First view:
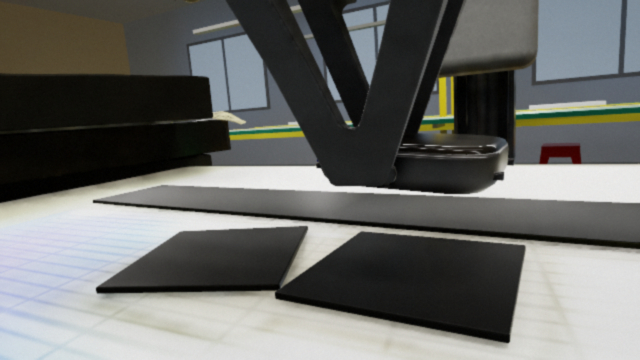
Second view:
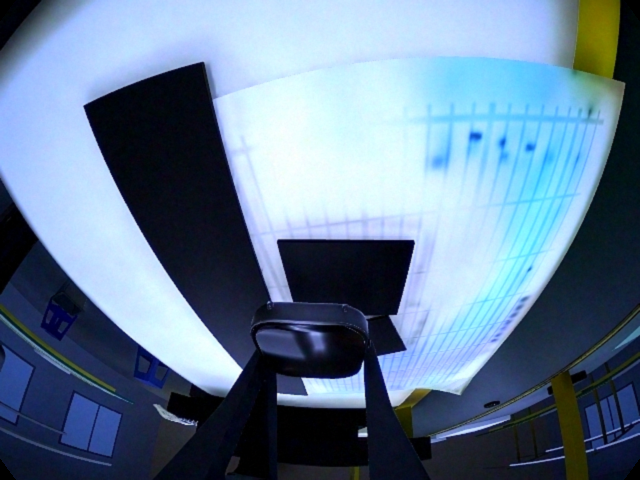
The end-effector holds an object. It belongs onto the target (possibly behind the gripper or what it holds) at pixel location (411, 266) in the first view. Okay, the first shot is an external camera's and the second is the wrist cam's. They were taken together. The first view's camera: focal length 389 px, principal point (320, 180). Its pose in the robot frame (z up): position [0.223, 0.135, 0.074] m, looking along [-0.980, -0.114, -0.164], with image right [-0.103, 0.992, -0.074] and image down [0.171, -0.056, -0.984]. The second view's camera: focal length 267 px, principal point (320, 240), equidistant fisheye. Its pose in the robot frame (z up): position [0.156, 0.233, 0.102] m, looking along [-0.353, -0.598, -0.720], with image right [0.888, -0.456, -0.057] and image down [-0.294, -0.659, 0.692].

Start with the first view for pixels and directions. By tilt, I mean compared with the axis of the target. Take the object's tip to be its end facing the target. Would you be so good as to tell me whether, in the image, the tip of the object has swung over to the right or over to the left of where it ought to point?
It has swung 3° over to the left.

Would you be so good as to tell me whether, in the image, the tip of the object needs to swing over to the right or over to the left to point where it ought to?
It needs to swing 3° over to the right.

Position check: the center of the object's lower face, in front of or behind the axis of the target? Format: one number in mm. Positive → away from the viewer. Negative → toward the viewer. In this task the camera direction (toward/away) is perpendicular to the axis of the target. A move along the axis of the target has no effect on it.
14.1

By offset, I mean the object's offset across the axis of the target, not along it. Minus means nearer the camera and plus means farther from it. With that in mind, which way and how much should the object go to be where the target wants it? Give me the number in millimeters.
-14.1 mm

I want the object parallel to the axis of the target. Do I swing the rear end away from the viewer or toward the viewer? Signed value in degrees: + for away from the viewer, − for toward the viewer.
1

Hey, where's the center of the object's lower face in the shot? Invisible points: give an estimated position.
(412, 180)

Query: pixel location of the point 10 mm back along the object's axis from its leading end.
(413, 146)

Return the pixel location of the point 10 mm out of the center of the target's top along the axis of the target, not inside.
(409, 230)

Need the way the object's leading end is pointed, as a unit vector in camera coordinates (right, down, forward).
[0.03, 0.98, 0.19]

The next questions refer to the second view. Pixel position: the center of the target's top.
(347, 285)

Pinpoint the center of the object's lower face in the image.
(312, 331)

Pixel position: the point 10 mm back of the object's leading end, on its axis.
(310, 353)

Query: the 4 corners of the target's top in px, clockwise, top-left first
(275, 241), (420, 242), (397, 315), (293, 315)

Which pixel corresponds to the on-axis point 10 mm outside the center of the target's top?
(347, 305)

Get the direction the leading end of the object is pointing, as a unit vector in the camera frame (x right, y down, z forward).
[0.06, -0.65, 0.75]

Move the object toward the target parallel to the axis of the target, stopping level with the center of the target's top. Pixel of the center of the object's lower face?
(315, 289)

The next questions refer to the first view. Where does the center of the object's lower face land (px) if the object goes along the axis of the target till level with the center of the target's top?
(415, 248)
